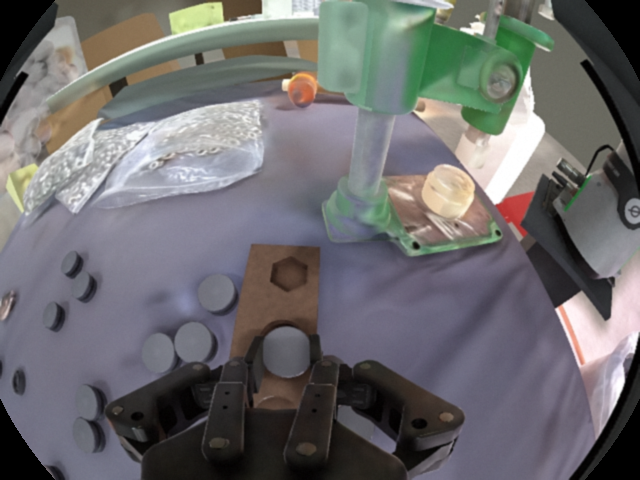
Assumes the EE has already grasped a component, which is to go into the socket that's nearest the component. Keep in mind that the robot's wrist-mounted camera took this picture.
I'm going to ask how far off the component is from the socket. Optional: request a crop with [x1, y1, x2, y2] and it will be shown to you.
[220, 280, 360, 420]
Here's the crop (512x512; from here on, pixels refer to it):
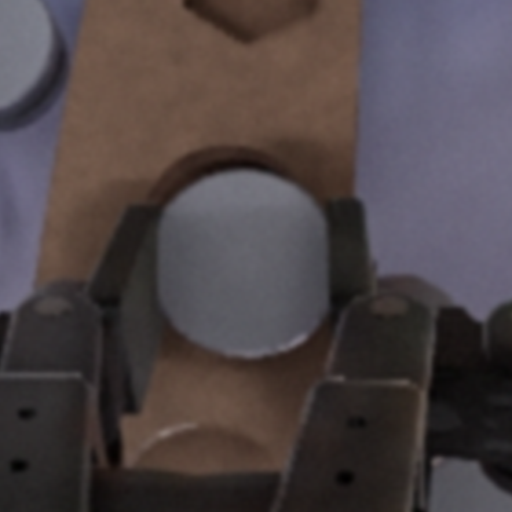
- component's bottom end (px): (251, 270)
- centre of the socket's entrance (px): (226, 225)
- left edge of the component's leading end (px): (164, 265)
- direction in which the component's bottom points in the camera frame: [-0.02, 0.54, 0.84]
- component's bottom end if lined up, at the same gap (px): (224, 220)
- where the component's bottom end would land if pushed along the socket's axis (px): (253, 274)
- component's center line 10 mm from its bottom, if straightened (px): (246, 260)

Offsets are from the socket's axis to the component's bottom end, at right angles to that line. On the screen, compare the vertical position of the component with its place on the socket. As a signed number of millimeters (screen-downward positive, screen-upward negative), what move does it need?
-9.9 mm

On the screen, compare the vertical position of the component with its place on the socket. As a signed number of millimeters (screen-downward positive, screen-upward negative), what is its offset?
+9.9 mm

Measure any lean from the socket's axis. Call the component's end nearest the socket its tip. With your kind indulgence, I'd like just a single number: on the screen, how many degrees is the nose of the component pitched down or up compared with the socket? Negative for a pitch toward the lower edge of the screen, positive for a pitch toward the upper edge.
+4°
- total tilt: 4°
